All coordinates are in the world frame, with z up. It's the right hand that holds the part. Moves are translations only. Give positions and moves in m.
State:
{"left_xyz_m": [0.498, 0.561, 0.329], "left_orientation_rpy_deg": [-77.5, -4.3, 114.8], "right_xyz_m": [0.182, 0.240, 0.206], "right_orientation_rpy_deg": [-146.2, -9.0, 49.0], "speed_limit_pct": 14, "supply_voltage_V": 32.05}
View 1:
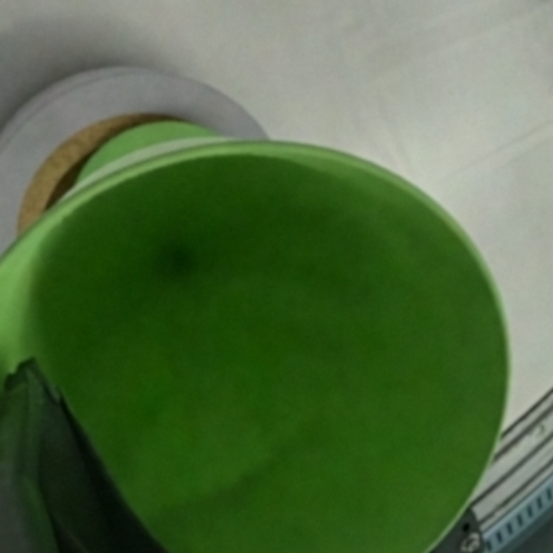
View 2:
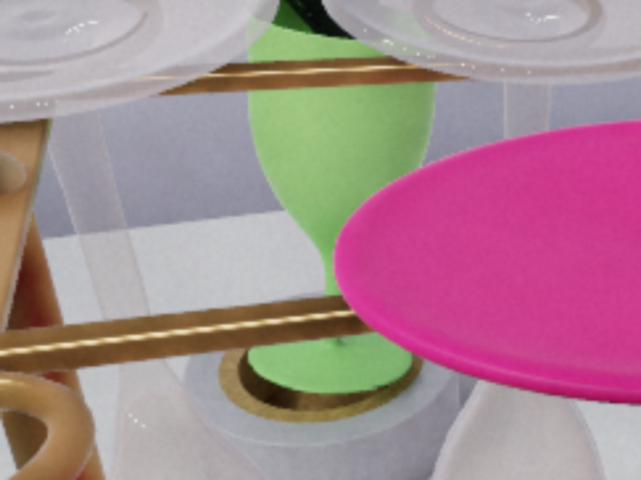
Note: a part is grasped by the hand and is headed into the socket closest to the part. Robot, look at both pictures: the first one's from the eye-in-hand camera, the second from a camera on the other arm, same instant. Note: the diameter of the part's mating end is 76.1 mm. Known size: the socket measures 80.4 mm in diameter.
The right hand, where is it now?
[0.182, 0.240, 0.206]

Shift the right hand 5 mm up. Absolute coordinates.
[0.182, 0.240, 0.211]
